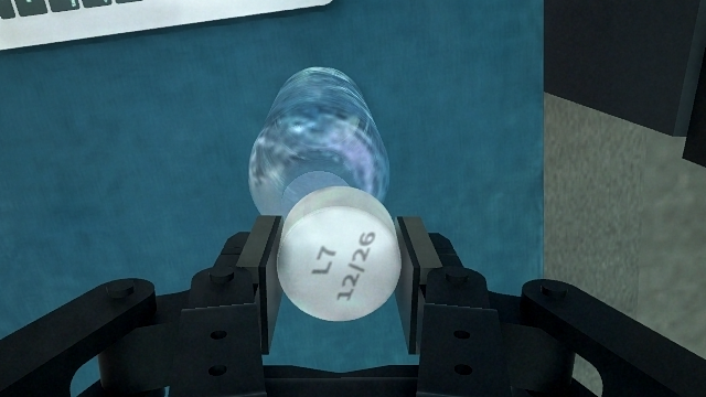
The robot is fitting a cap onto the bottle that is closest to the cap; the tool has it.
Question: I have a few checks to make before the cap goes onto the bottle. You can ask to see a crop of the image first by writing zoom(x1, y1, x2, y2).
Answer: zoom(220, 120, 420, 320)
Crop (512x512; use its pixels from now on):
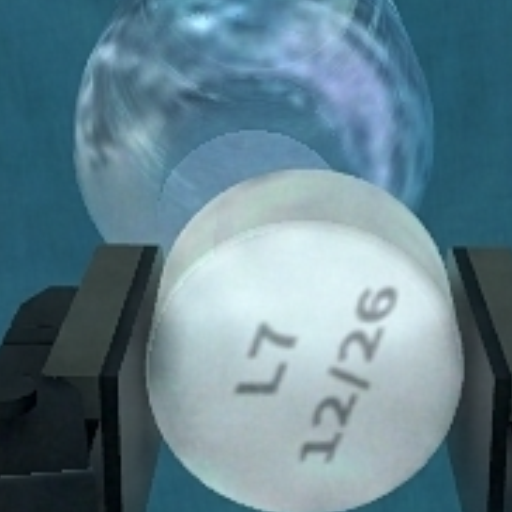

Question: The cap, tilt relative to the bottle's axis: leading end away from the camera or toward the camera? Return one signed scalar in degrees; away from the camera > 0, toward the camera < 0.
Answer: 1

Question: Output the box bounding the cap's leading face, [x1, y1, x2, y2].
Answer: [158, 168, 450, 441]

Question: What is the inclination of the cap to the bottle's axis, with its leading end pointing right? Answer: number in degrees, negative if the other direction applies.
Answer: 1

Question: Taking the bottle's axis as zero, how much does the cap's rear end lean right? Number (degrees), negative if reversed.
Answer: -1

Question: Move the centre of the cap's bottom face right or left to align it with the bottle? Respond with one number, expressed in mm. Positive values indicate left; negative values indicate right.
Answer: 6

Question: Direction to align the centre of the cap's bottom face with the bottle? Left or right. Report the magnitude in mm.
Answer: 6 mm left

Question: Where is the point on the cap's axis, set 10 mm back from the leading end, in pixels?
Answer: [305, 344]

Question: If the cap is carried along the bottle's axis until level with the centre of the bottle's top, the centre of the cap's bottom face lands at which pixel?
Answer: [294, 204]

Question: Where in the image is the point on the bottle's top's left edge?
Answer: [155, 229]

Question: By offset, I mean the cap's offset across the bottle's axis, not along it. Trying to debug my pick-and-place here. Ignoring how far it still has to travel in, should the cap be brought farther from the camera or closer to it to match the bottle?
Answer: Farther

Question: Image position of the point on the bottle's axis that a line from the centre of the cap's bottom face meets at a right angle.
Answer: [254, 332]

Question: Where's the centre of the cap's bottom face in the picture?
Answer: [304, 308]

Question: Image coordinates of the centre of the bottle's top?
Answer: [253, 224]

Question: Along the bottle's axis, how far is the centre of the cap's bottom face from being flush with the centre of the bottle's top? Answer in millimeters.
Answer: 35 mm
